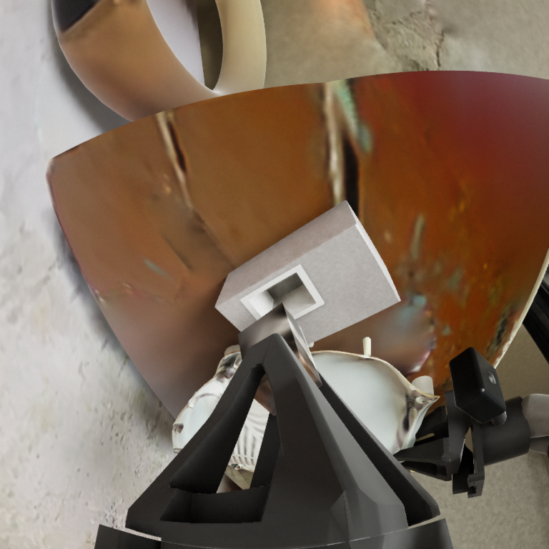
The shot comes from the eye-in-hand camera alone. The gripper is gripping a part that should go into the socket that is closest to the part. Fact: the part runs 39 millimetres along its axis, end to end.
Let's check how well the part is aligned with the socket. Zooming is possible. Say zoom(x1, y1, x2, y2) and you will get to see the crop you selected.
zoom(200, 230, 360, 390)
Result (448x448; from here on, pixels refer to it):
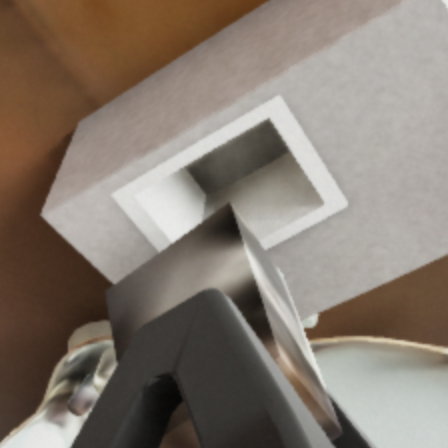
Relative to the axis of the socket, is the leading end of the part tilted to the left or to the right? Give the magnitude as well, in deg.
left, 11°
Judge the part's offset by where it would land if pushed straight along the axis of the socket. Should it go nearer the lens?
Yes
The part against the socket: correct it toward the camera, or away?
toward the camera
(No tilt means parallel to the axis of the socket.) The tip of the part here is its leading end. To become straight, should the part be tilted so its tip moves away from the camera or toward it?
It should be tilted so its tip moves toward the camera.
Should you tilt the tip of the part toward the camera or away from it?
toward
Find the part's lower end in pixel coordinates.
(194, 283)
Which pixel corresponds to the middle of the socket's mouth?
(229, 200)
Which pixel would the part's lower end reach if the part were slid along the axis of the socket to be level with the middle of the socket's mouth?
(204, 220)
